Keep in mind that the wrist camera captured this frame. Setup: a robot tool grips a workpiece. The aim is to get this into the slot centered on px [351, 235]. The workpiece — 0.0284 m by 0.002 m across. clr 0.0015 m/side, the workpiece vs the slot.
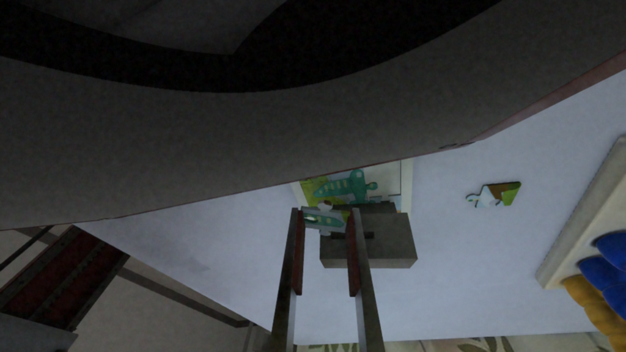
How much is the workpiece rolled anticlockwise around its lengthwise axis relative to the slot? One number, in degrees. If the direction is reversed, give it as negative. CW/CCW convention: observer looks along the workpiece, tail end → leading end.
-6

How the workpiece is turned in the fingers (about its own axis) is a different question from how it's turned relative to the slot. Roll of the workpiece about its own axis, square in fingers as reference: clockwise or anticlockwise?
clockwise

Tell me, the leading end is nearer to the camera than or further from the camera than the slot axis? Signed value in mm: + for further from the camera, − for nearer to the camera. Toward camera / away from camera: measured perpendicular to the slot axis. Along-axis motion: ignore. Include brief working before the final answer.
Leading end at [324, 234], slot at [351, 235]
Gap along the axis ≈ 2.0 mm
Pushed straight in, it lands at [325, 235]
Its miss has a component of 5.4 px further from the camera
Scale that way ≈ 1.36 px/mm
Offset = 5.4 / 1.36 = 4.0 mm
Answer: 4.0

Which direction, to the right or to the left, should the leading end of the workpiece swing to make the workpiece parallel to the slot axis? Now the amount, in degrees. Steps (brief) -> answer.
Leading end at [324, 234]
30 mm back along its center line: [325, 216]
If it were straight, that would be at [318, 217]
The difference has a component of 6.2 px to the right
At about 1.64 px/mm, that's 6.2 / 1.64 = 3.8 mm
Its tail end leans asin(3.8 / 30) = 7° that way, so its leading end points to the left
Answer: right, 7°
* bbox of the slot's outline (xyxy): [329, 231, 374, 239]
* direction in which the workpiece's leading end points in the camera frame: [0.04, 0.58, 0.81]
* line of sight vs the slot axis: 19°
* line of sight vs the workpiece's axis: 20°
